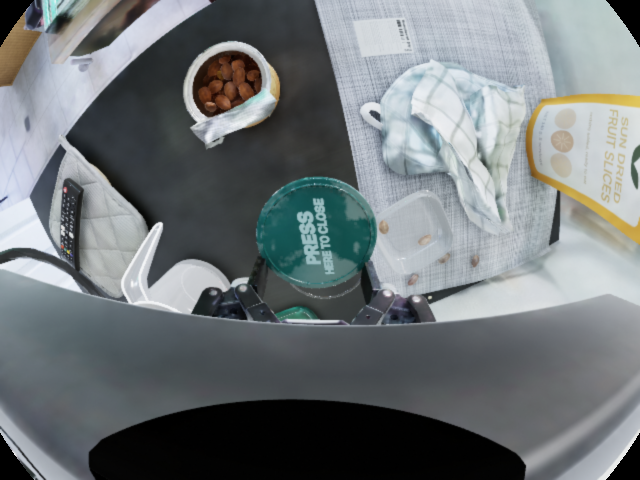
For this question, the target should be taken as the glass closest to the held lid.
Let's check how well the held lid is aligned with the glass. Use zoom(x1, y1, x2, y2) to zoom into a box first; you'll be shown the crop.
zoom(170, 80, 420, 330)
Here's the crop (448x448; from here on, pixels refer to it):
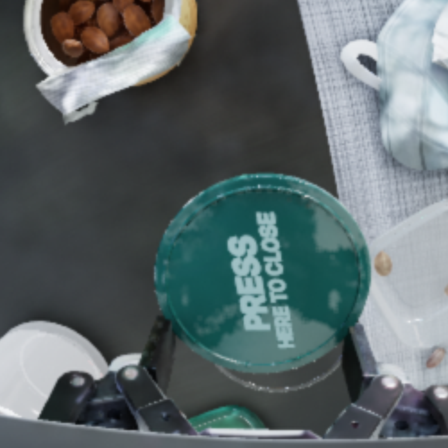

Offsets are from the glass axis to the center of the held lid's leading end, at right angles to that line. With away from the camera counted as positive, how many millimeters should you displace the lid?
29.8 mm

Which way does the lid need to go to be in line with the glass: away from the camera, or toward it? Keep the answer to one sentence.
It needs to go away from the camera.

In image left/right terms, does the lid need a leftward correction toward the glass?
No

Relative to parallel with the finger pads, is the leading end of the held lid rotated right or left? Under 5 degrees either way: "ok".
ok

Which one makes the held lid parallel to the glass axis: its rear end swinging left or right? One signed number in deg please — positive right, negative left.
-1

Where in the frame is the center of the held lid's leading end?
(262, 279)

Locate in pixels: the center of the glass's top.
(277, 330)

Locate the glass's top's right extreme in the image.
(356, 329)

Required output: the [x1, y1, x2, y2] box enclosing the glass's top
[199, 258, 355, 392]

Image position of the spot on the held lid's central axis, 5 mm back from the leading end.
(262, 284)

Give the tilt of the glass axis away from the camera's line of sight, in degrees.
31

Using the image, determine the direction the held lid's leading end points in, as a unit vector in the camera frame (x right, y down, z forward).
[-0.01, -0.44, 0.90]

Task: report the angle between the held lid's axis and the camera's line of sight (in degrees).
25

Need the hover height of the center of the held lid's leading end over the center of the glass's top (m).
0.0087

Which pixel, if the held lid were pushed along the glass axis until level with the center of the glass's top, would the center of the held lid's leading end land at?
(263, 270)

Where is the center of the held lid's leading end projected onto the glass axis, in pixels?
(278, 340)
